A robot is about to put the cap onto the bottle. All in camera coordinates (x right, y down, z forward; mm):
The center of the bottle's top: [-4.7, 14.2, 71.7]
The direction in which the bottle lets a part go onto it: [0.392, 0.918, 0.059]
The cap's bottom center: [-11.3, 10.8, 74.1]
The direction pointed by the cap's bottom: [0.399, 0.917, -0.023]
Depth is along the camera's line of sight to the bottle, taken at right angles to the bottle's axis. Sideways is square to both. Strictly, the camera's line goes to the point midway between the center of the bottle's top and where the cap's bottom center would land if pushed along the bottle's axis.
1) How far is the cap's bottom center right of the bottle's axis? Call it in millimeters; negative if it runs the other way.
-4.2
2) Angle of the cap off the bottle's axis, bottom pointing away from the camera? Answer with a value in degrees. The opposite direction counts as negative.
-4.7
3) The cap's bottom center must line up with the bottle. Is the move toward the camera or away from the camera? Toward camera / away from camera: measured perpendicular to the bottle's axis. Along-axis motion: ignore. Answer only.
toward
